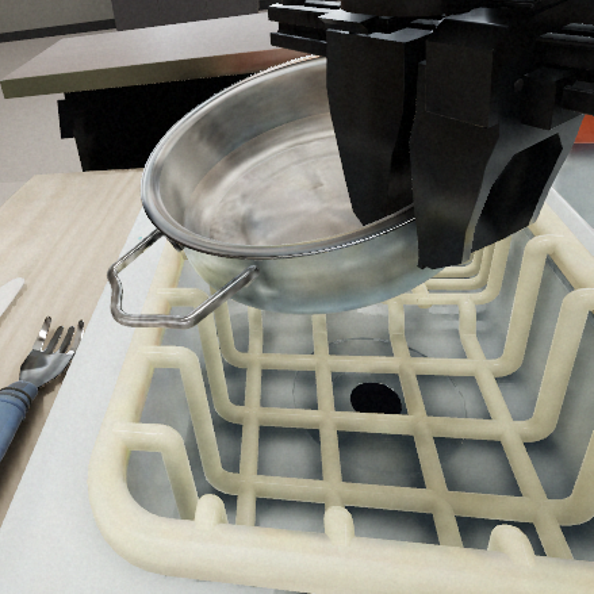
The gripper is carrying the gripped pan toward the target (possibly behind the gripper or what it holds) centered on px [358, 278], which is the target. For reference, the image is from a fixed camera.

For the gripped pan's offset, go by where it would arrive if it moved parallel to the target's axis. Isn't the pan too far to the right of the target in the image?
No
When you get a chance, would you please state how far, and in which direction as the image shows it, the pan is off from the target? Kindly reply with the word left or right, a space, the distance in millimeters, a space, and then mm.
left 9.9 mm
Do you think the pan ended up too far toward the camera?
No
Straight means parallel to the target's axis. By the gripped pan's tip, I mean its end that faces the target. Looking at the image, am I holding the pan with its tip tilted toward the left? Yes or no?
No
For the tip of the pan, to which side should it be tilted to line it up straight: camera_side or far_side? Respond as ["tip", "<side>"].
["tip", "camera_side"]
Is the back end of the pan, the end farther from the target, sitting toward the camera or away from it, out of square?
Toward the camera
